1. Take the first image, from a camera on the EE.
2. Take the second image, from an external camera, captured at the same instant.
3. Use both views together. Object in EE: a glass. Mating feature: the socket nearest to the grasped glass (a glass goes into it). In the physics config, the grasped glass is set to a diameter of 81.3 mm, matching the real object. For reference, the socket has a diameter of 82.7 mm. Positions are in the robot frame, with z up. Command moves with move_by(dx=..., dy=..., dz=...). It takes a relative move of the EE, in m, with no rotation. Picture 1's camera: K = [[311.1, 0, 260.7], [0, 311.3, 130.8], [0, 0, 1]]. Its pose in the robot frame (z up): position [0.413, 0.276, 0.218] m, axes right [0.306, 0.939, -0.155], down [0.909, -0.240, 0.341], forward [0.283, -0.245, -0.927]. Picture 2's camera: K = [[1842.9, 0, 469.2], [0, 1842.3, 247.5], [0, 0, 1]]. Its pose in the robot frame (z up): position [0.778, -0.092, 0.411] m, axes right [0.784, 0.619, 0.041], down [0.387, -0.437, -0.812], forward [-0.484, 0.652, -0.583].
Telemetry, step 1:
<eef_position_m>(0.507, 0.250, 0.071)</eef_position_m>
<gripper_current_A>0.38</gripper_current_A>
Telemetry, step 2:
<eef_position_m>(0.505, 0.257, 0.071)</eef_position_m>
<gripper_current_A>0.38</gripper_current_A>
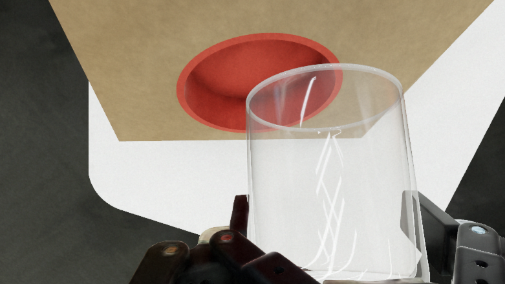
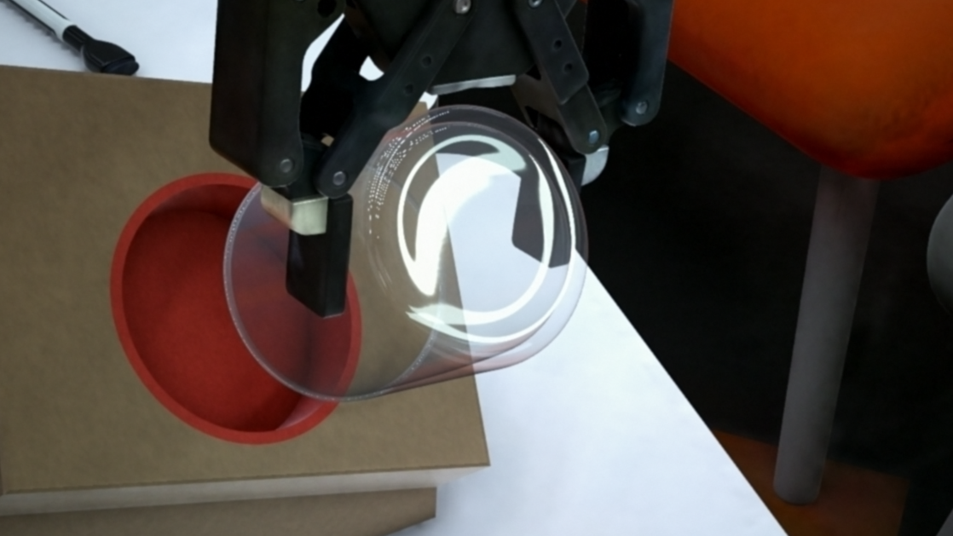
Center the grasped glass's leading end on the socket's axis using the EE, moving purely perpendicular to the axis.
move_by(dx=-0.007, dy=-0.030, dz=0.006)
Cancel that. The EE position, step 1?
(0.507, 0.250, 0.071)
